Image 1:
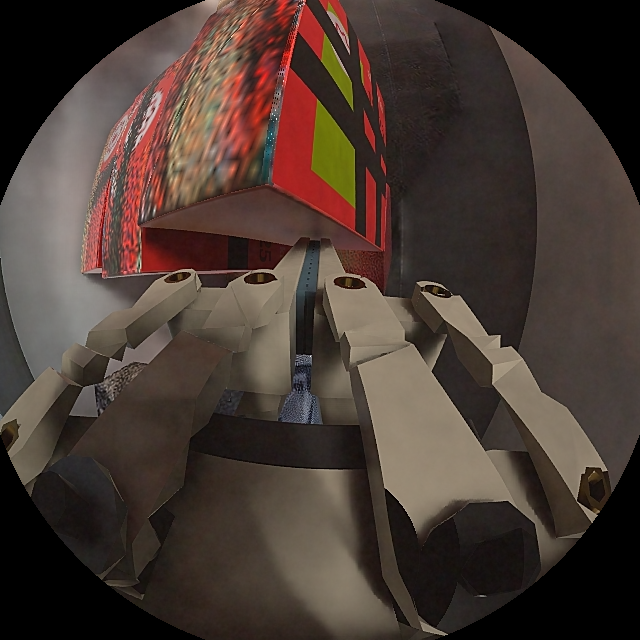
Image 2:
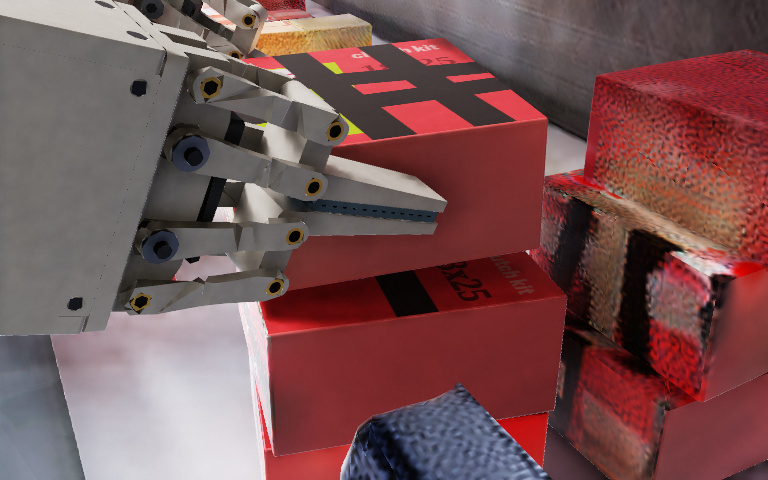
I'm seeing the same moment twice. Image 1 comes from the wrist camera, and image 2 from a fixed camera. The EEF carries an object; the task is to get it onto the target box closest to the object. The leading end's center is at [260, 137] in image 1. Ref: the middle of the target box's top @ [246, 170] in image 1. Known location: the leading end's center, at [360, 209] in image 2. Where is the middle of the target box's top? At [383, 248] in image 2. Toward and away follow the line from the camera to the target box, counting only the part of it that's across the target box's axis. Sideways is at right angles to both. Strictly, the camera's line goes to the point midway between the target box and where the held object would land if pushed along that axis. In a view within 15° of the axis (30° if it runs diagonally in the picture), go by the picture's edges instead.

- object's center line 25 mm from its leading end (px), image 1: [301, 125]
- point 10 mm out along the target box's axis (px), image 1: [260, 166]
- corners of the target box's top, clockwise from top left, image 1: [192, 46], [298, 136], [292, 271], [138, 274]
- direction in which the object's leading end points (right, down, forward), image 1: [-0.91, -0.14, 0.39]
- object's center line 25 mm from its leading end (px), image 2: [358, 157]
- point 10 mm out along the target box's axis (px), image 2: [383, 227]
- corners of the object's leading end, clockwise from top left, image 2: [211, 176], [444, 144], [540, 249], [244, 299]
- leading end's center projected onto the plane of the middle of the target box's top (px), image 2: [360, 234]
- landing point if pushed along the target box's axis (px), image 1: [242, 143]
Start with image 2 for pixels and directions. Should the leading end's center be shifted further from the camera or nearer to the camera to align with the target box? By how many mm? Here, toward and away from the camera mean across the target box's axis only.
13.6 mm nearer
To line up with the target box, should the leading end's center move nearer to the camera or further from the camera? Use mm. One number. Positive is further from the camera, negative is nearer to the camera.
-13.6
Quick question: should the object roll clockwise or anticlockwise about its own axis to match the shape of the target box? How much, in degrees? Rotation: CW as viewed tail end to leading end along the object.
1° clockwise
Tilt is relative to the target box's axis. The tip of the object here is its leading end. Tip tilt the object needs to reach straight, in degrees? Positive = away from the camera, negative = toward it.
-3°
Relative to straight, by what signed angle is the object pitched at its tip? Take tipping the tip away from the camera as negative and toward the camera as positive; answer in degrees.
-3°
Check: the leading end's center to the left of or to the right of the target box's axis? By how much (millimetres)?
10.0 mm left
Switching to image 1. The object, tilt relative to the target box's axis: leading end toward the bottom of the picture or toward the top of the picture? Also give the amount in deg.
0°
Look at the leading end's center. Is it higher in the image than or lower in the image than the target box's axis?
higher
